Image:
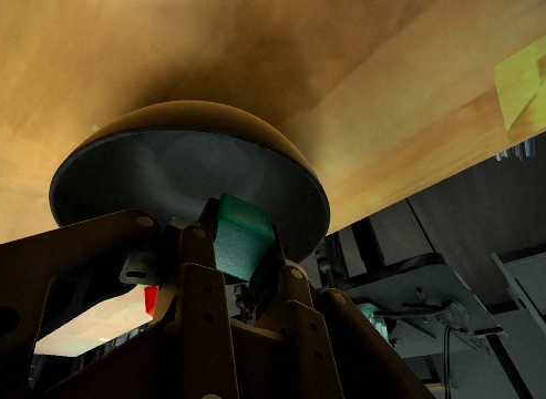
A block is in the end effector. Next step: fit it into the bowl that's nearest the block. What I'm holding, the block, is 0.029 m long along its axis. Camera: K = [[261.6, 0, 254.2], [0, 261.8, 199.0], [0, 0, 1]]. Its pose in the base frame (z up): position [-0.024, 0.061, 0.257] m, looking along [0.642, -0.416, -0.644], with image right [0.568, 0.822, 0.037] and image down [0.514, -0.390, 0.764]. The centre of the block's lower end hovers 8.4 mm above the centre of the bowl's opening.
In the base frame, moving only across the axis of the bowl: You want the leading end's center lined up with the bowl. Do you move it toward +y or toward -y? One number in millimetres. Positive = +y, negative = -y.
-36.7
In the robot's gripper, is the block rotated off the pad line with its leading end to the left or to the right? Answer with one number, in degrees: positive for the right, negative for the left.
0
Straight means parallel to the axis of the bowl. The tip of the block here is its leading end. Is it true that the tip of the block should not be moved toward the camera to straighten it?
No
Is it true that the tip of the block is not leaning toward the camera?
Yes
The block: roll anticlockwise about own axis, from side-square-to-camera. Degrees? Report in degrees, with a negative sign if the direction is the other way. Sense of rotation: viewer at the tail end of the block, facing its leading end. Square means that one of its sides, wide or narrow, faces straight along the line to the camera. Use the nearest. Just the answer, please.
-25
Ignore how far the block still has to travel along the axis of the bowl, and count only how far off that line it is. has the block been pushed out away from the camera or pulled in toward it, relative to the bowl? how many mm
pulled in toward the camera, 31.3 mm
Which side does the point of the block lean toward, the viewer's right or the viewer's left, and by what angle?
The viewer's right, 2°
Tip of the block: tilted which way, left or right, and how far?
2° to the right
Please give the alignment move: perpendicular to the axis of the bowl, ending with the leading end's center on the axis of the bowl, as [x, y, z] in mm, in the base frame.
[8.5, -36.7, 0.0]
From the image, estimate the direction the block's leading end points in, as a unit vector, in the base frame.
[0.35, -0.27, -0.90]
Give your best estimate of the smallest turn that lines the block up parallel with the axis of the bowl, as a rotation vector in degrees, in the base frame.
[16, 21, 0]
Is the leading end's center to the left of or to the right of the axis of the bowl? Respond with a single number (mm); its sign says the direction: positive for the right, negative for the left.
21.0
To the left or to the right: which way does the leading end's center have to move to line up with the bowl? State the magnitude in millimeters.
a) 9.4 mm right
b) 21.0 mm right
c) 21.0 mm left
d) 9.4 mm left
c
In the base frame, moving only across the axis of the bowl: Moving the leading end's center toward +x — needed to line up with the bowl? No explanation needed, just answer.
Yes
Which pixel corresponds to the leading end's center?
[236, 221]
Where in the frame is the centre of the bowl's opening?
[200, 236]
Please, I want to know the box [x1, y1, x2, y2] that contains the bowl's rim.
[54, 132, 326, 285]
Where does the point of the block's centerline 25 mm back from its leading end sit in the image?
[235, 246]
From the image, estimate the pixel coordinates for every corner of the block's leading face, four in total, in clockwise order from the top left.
[223, 190], [269, 211], [247, 249], [202, 231]
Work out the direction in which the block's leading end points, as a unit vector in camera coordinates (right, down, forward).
[-0.06, -0.40, 0.92]
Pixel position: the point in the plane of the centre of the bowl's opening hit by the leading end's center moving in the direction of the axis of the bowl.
[236, 209]
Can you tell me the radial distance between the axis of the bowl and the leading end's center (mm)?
37.7 mm
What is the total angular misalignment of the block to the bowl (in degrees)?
26 degrees
